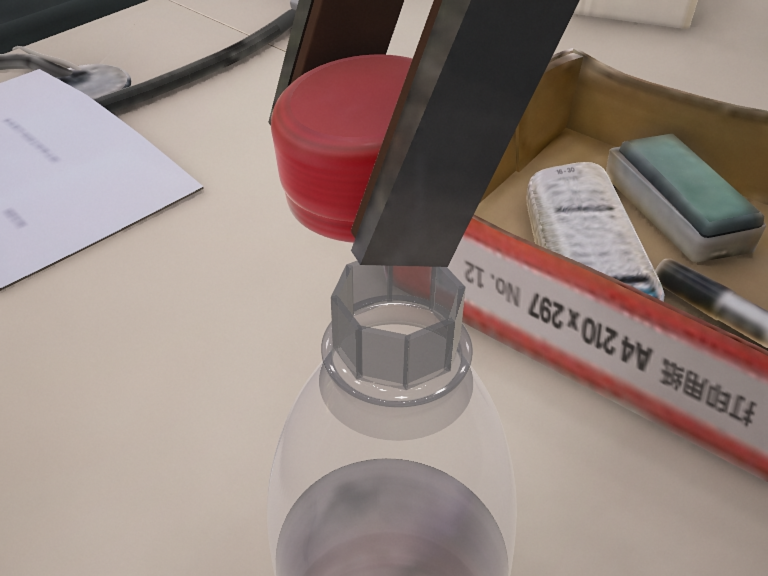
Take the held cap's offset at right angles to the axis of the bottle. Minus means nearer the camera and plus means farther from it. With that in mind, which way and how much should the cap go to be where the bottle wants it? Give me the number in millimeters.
+1.6 mm
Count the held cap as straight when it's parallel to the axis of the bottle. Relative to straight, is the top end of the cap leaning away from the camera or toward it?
It leans 2.0 degrees toward the camera.
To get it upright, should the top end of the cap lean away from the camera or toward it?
away
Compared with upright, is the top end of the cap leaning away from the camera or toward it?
toward
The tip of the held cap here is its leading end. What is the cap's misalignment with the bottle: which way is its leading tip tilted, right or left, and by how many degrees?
Right, 6.0 degrees
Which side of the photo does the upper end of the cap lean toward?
The left.
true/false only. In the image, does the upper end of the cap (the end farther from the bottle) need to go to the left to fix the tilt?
false
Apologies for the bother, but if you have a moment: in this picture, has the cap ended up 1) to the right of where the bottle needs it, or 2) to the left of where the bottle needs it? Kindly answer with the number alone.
2
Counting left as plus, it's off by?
4.7 mm
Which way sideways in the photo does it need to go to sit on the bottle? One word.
right
